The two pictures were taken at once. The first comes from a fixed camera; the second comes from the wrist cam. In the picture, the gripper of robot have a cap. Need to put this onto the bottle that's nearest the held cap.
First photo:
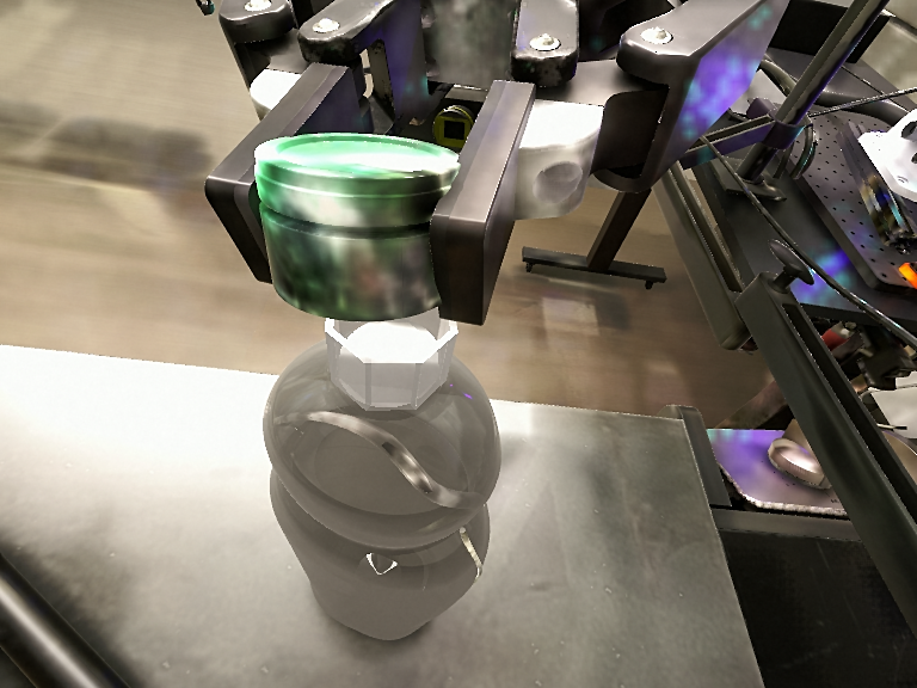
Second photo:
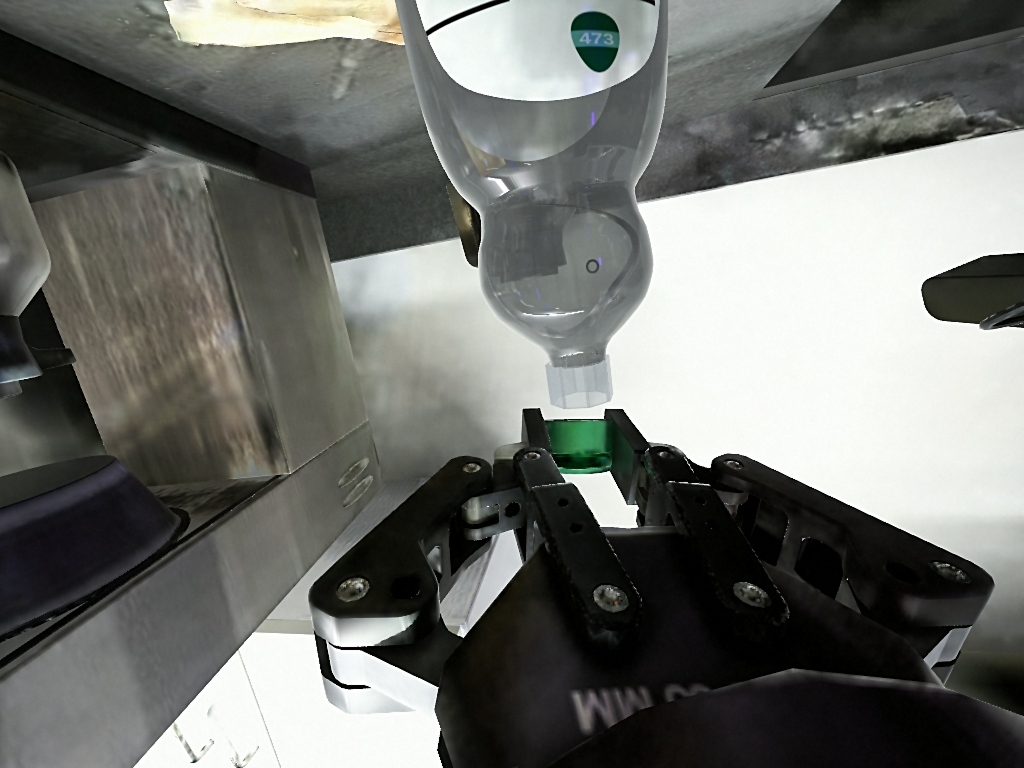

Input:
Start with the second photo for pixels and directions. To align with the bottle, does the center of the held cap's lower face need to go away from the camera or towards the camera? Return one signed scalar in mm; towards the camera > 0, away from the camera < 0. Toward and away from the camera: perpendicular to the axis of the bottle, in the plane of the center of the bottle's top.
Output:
0.4
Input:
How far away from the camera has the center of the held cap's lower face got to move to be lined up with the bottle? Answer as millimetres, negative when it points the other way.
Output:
-0.4
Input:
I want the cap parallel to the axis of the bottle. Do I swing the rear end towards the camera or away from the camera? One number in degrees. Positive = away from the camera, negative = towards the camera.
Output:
18
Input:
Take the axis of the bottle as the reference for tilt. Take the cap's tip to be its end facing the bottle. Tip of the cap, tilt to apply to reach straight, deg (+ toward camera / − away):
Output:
18°
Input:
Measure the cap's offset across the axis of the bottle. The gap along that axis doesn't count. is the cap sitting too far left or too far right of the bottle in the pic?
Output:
too far left
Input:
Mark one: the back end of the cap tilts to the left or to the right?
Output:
left
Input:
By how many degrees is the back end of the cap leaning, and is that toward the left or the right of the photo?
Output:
6°, toward the left.
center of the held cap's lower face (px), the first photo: (368, 276)
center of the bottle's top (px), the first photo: (392, 310)
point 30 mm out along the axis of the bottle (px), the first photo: (401, 161)
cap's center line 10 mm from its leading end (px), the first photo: (366, 218)
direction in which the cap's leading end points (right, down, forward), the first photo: [-0.08, 0.83, 0.55]
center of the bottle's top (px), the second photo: (581, 399)
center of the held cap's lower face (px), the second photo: (573, 419)
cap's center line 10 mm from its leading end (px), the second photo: (573, 444)
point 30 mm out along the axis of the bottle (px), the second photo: (590, 468)
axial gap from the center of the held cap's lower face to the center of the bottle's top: 8.1 mm
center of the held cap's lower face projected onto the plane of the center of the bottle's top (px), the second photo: (571, 400)
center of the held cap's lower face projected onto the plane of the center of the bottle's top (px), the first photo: (368, 308)
